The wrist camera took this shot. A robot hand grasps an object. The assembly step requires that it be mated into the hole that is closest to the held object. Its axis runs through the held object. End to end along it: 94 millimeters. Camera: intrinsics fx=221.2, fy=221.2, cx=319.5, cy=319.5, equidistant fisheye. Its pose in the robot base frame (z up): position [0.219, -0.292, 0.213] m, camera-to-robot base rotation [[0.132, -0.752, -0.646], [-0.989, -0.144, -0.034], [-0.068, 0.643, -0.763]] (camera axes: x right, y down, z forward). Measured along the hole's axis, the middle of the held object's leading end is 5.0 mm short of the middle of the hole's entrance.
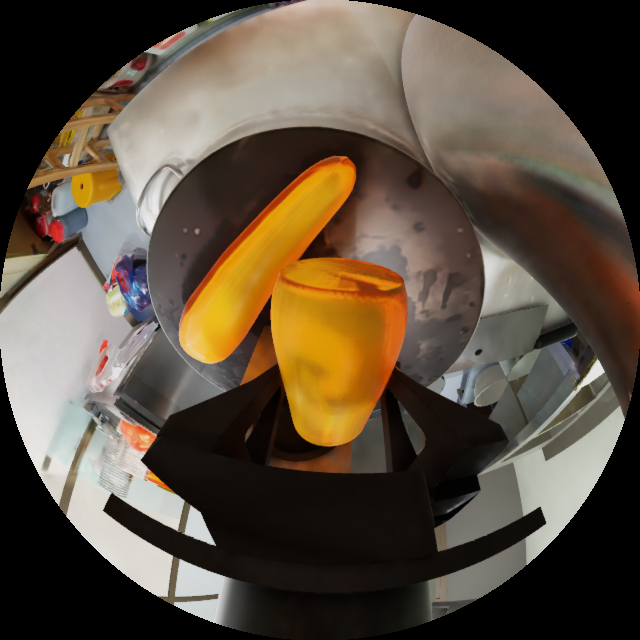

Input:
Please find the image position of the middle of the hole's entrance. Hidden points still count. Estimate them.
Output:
[299, 420]
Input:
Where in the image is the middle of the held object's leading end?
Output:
[329, 418]
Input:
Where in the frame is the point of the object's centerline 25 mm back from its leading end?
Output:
[332, 393]
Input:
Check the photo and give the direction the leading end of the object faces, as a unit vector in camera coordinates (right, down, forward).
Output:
[-0.04, 0.87, 0.49]
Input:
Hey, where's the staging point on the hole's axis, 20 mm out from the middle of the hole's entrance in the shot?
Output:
[297, 407]
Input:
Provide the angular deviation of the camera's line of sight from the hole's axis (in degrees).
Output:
24.0°
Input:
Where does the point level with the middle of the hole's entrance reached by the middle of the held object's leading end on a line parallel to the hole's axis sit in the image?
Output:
[329, 421]
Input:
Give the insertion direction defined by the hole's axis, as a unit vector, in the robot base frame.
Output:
[-0.99, -0.12, 0.00]
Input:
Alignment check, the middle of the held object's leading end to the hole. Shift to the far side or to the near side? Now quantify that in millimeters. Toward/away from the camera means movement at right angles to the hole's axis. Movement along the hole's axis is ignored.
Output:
Far side, 1 mm
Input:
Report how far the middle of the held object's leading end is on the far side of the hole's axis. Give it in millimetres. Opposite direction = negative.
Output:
-1
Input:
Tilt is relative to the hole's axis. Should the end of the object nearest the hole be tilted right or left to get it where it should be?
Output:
right
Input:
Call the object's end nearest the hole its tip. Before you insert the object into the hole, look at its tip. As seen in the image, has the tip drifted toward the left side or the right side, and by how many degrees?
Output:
The left side, 1.5 degrees
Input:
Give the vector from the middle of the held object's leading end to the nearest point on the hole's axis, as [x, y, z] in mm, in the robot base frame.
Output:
[-2.3, 19.2, 0.8]
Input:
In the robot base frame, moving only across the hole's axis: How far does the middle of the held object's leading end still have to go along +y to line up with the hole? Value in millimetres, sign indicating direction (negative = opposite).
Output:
19
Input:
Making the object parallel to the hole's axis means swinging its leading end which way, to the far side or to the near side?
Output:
Far side
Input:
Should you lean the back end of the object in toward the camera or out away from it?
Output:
toward
